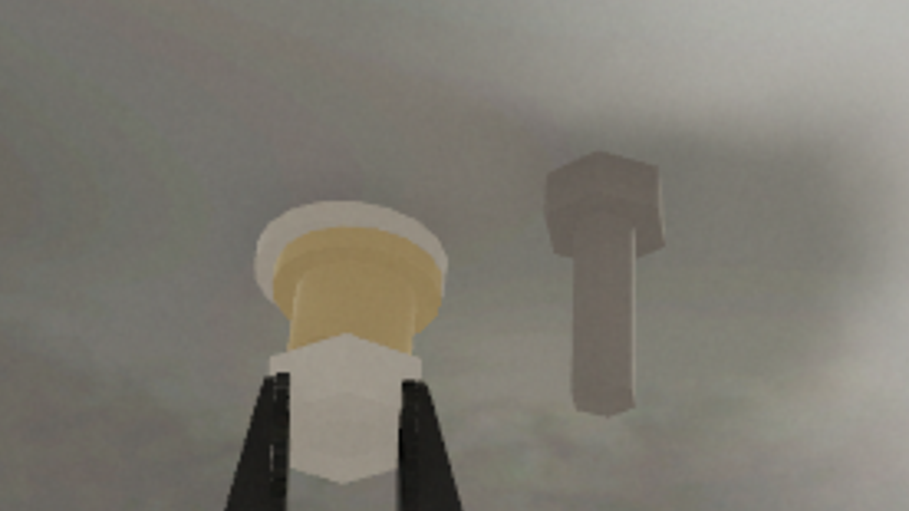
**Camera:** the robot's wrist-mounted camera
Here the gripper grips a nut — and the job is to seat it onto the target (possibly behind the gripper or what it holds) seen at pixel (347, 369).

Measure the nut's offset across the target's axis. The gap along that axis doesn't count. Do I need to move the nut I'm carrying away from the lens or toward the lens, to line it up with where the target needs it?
I need to move it away from the lens.
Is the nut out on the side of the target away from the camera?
No
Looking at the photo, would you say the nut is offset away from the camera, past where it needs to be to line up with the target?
No
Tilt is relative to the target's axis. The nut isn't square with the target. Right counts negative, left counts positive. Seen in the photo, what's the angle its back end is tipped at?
-5°
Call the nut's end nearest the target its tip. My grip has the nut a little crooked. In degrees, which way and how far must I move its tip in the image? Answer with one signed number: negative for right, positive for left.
-5°
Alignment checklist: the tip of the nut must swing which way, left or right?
right
